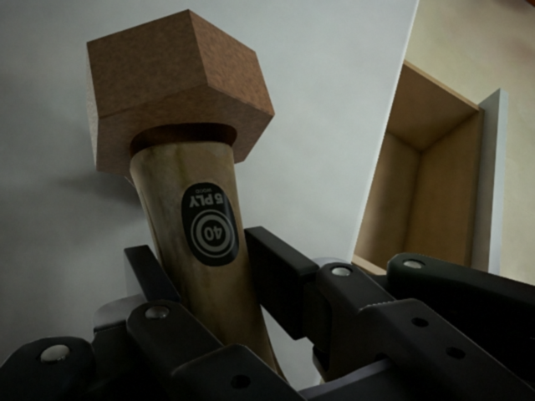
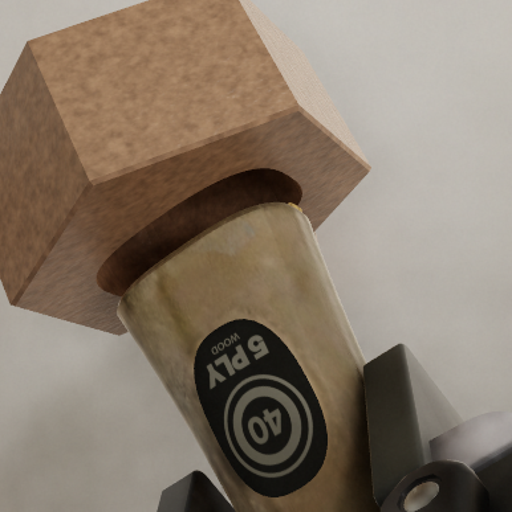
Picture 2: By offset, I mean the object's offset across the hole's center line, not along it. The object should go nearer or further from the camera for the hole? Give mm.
Nearer, 3.1 mm.
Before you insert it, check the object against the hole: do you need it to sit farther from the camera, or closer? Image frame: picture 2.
Closer
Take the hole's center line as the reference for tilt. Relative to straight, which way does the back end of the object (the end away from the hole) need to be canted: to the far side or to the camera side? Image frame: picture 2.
Camera side
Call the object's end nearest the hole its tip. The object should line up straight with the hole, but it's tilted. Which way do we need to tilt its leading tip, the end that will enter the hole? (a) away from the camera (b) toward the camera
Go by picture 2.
a
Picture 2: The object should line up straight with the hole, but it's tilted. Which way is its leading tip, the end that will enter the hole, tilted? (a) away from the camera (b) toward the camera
b
